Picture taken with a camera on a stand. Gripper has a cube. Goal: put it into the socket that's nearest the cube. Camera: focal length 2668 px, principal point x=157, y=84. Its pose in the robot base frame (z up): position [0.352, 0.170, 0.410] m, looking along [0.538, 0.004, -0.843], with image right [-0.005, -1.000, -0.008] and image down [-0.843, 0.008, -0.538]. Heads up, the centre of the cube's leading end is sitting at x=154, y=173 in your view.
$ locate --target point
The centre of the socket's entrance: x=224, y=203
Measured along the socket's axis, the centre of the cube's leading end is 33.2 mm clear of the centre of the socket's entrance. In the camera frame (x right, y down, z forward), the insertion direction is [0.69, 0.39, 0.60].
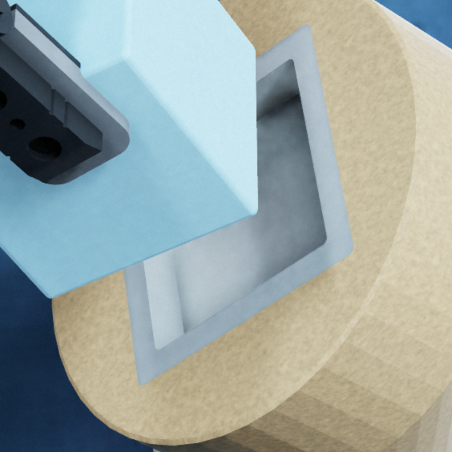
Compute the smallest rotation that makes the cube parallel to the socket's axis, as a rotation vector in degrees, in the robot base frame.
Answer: [-11, -9, 9]
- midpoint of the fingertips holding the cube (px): x=82, y=52
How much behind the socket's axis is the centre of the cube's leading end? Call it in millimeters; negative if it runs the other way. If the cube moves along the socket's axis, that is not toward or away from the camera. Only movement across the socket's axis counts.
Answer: -15
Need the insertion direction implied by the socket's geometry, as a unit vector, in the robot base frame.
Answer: [-0.01, -0.69, -0.73]
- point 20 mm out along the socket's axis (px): x=161, y=169
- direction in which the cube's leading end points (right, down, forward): [0.52, 0.64, 0.57]
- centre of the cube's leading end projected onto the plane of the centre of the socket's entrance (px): x=261, y=230
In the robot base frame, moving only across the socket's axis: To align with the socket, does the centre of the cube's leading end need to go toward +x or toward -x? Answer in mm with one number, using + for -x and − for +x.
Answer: -11
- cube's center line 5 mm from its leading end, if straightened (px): x=137, y=164
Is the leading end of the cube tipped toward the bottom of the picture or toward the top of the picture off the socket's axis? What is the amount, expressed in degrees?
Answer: down, 17°
